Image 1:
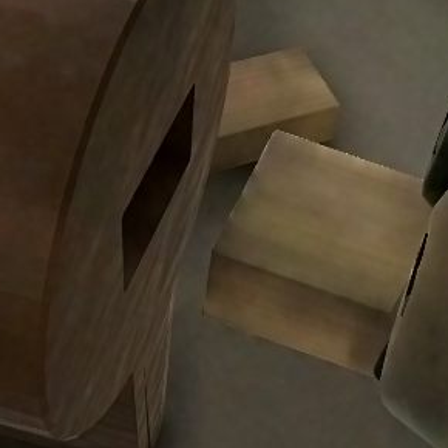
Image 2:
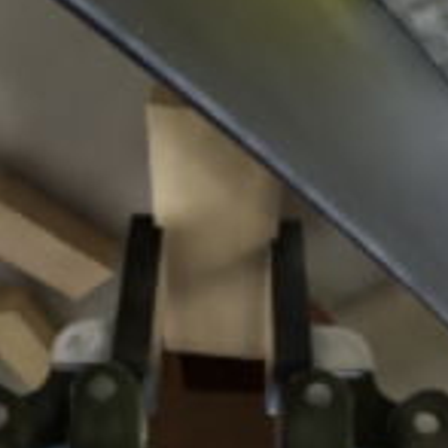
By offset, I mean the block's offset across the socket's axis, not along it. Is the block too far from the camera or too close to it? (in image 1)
Too far from the camera, by 2.7 mm.

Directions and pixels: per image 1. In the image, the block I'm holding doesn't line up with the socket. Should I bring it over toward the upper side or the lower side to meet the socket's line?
upper

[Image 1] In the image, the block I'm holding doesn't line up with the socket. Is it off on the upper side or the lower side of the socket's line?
lower

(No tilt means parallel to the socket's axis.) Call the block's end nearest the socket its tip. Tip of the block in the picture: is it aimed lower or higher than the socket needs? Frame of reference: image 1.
higher
